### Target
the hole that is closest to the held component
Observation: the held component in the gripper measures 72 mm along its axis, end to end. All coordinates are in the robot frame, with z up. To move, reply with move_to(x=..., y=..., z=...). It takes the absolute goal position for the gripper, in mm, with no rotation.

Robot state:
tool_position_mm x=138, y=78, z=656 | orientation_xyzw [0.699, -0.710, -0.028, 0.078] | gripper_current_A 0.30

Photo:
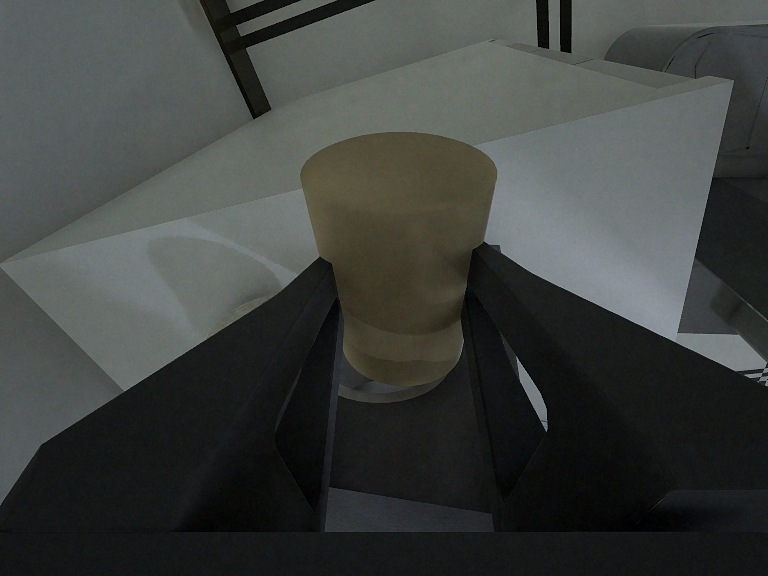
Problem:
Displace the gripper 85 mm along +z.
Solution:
move_to(x=138, y=78, z=741)
